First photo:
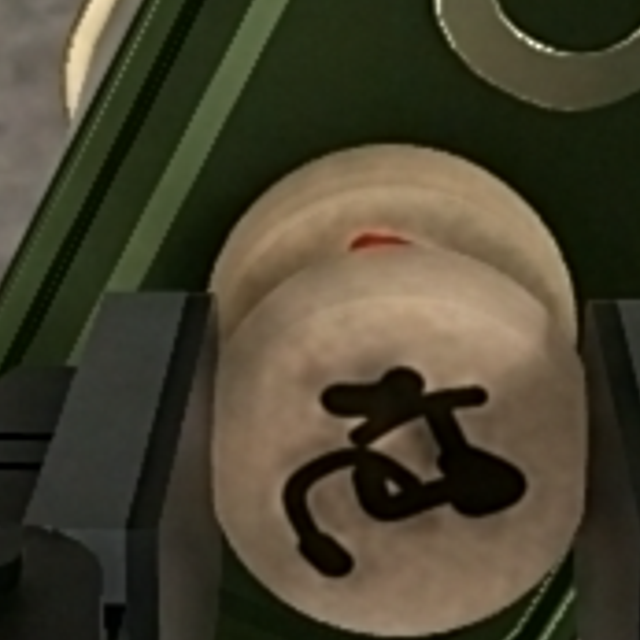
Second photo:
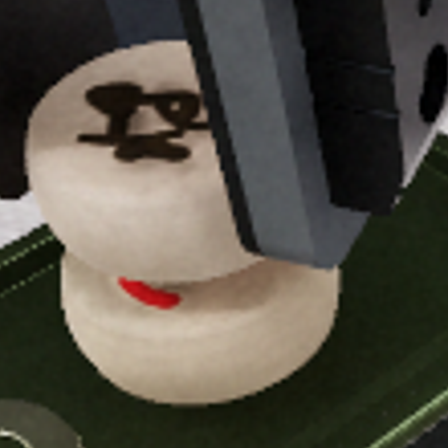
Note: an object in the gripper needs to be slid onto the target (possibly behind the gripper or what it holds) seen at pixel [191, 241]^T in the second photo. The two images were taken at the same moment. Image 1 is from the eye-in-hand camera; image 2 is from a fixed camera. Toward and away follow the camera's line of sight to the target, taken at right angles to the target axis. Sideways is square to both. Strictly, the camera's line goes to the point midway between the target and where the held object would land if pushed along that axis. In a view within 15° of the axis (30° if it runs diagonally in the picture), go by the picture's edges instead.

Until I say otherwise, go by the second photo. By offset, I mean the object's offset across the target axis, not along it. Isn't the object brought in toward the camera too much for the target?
No

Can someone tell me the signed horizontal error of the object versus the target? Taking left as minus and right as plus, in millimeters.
+0.9 mm

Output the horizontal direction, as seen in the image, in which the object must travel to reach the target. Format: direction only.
left

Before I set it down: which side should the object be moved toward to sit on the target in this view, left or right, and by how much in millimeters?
Left, 0.9 millimeters

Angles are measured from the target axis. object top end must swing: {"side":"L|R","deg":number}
{"side":"L","deg":2}

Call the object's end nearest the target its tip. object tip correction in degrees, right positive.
2

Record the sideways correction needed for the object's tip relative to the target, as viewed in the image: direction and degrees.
Right, 2°
